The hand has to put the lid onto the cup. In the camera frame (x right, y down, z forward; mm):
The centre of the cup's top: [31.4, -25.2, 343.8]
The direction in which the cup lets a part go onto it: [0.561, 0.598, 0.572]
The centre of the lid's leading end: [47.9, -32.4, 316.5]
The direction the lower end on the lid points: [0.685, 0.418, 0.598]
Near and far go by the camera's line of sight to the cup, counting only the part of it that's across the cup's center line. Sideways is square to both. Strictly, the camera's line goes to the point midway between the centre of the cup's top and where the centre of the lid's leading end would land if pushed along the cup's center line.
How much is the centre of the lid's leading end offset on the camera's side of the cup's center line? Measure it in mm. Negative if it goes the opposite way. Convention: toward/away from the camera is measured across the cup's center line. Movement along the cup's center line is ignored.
22.4
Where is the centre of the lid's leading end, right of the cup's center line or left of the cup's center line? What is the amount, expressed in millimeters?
Right, 21.3 mm
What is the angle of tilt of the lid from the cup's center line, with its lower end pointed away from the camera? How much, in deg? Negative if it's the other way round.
5
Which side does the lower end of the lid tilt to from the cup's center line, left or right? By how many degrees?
Right, 12 deg
